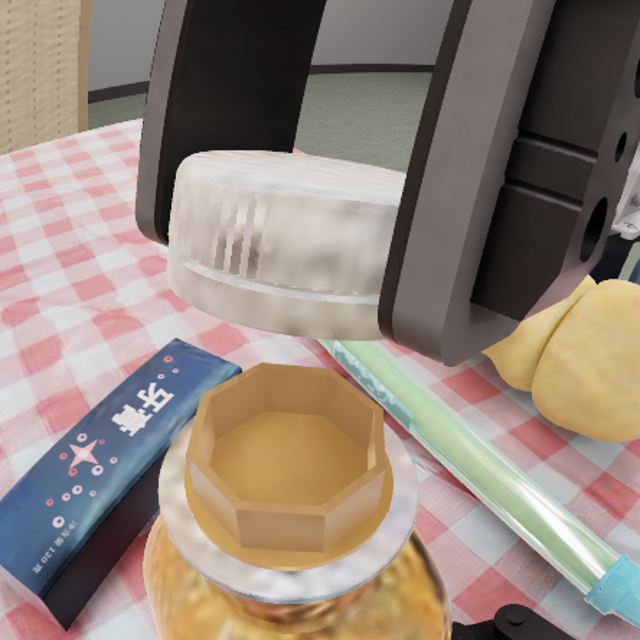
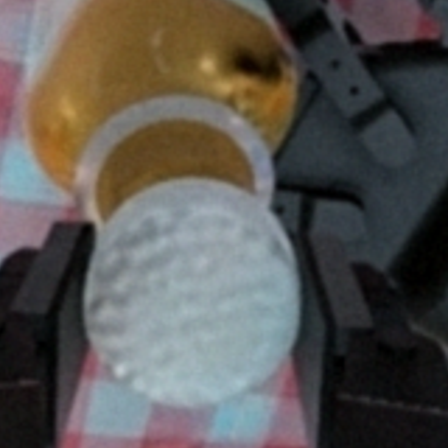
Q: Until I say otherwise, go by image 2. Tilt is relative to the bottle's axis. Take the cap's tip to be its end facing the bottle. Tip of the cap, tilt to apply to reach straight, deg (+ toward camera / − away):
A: 14°
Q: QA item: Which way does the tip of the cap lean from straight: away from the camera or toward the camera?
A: The tip leans 14° away from the camera.
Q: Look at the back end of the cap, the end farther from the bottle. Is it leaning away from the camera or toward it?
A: Toward it
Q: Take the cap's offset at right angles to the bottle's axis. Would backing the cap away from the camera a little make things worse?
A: No
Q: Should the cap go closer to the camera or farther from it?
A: Farther
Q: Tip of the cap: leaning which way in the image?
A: Right
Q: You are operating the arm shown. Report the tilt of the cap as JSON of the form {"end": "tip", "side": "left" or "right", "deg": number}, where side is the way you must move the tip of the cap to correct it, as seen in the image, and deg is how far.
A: {"end": "tip", "side": "left", "deg": 5}
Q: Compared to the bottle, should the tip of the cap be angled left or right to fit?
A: Left.
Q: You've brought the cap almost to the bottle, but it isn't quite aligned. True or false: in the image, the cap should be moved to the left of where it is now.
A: True
